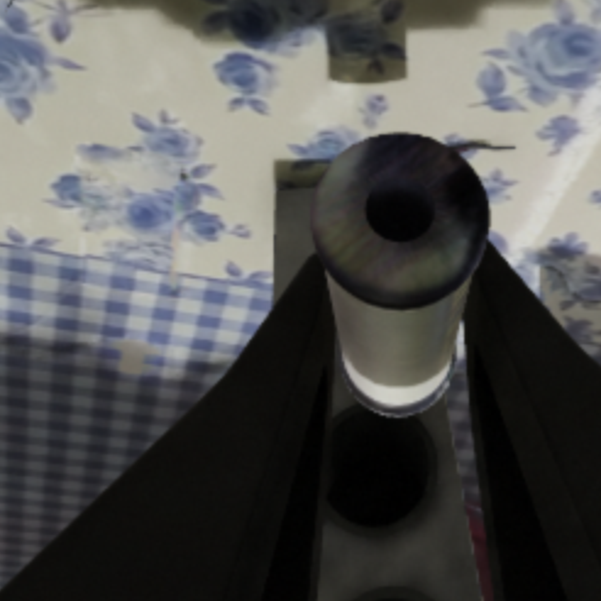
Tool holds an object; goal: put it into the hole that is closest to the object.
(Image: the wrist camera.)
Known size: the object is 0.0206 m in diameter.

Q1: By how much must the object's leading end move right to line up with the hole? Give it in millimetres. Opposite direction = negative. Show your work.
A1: Leading end at (397,352), hole at (374,464)
Gap along the axis ≈ 30.8 mm
Pushed straight in, it lands at (397,440)
Its miss has a component of 24.3 px right
Scale that way ≈ 5.02 px/mm
Offset = 24.3 / 5.02 = 4.8 mm
=> -4.8
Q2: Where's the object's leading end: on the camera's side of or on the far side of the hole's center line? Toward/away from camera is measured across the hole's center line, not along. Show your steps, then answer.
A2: Leading end at (397,352), hole at (374,464)
Gap along the axis ≈ 30.8 mm
Pushed straight in, it lands at (397,440)
Its miss has a component of 22.9 px away from the camera
Scale that way ≈ 5.26 px/mm
Offset = 22.9 / 5.26 = 4.4 mm
=> far side
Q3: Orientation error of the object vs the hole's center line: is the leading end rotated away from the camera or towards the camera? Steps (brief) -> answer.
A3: If it were straight, the object would be seen about 32° from end-on
It's seen about 15° from end-on
Its rear end leans 32 - 15 = 17° towards the camera, so its leading end points away from the camera
=> away
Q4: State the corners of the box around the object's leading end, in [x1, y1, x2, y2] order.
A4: [339, 293, 455, 417]
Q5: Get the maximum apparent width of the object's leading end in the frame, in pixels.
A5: 124
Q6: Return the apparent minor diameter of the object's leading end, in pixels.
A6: 116
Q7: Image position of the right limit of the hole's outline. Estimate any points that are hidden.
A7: (429,462)
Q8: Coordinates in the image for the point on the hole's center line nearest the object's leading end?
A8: (370,376)
